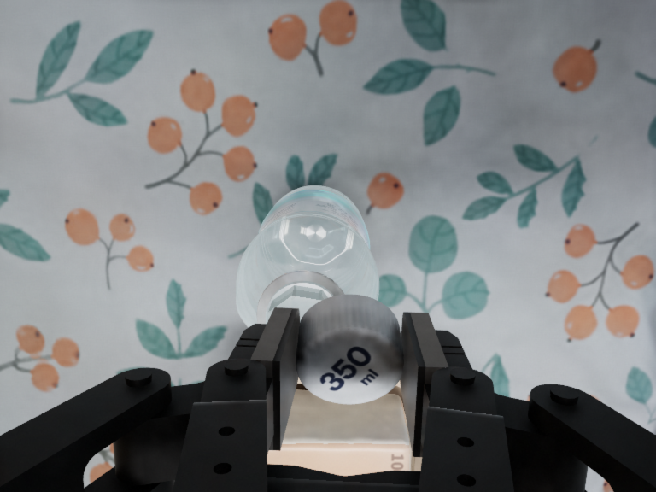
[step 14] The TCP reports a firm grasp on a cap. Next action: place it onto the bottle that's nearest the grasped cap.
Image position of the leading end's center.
(348, 333)
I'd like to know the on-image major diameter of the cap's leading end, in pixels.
102
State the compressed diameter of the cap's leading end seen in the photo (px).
75
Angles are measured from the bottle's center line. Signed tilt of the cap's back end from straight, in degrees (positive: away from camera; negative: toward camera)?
+21°
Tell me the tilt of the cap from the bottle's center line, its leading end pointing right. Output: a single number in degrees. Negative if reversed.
-1
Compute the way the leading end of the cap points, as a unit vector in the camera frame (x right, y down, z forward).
[0.00, -0.56, 0.83]
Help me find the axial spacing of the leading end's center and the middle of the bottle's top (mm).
15
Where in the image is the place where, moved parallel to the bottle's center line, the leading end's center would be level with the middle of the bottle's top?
(347, 315)
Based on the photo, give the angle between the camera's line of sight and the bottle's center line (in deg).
22
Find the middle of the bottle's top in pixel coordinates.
(301, 331)
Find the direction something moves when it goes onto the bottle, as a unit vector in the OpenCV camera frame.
[0.01, -0.22, 0.98]
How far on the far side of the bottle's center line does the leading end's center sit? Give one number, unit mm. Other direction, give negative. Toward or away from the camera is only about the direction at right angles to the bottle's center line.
-6
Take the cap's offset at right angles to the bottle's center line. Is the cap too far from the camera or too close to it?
Too close to the camera, by 6 mm.
